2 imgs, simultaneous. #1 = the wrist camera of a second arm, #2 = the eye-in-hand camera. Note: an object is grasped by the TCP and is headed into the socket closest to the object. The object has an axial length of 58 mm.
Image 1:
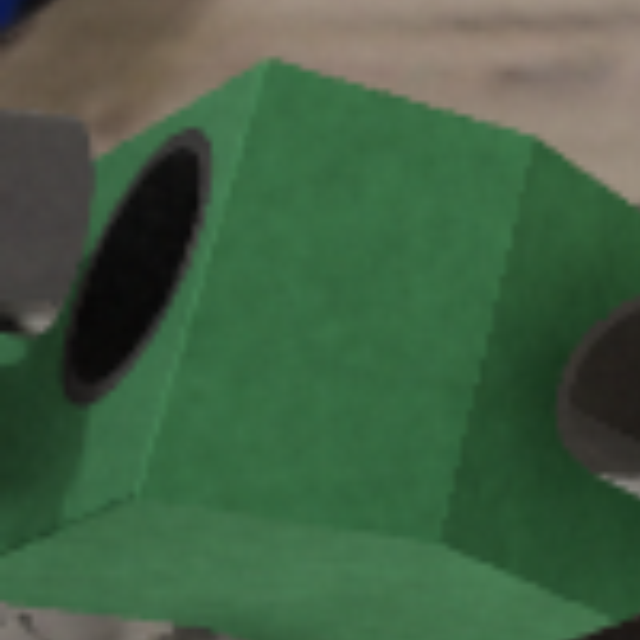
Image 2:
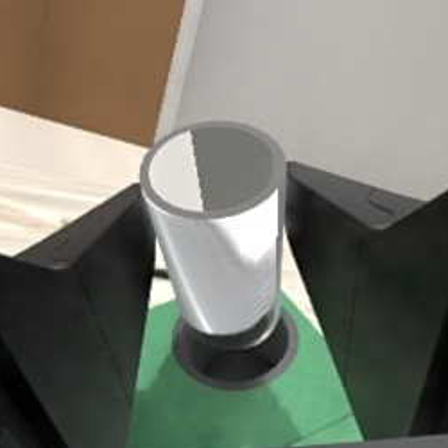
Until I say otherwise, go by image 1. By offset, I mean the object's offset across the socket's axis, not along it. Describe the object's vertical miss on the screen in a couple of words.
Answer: Too far up
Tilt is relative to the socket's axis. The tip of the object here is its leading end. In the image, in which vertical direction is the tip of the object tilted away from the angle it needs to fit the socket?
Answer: Up
